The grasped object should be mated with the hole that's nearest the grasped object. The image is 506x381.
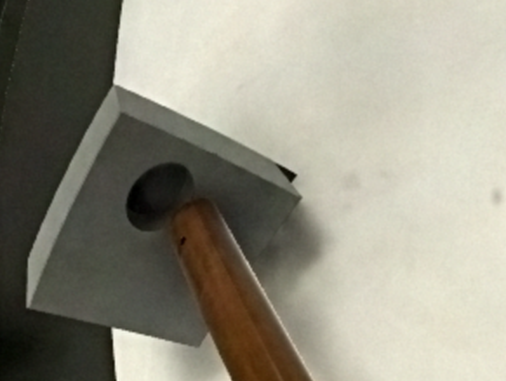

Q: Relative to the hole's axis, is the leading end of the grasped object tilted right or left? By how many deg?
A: 1 degree left

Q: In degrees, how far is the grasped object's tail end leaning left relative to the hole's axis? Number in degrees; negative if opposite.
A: -1

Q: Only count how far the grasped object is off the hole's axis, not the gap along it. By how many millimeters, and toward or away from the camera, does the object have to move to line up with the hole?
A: 10.0 mm toward the camera.
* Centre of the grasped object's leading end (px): [191, 220]
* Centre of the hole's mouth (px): [159, 197]
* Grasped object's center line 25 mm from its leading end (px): [213, 266]
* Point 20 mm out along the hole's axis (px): [172, 233]
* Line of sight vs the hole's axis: 28 degrees
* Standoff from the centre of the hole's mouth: 1.4 mm
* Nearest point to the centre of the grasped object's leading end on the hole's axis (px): [160, 199]
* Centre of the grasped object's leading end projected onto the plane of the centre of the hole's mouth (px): [190, 217]
